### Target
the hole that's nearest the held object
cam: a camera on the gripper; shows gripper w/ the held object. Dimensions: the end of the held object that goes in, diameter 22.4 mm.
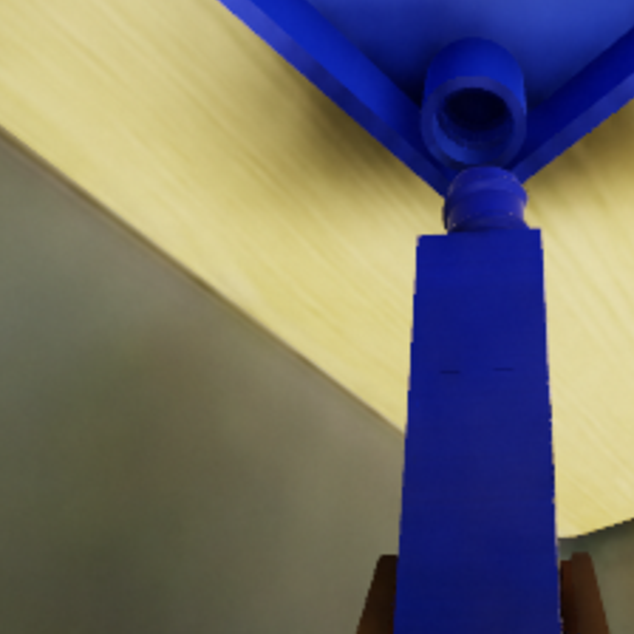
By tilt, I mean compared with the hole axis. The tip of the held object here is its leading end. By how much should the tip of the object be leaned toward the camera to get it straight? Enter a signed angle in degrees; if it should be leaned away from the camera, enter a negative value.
-15°
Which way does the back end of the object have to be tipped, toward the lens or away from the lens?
Toward the lens
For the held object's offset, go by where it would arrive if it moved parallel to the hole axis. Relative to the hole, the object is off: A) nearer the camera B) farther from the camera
B
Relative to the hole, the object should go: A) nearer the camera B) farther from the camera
A
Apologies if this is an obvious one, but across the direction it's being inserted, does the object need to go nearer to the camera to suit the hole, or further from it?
nearer
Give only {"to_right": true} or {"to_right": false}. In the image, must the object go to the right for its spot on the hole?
{"to_right": false}
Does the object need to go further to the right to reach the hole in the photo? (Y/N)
N
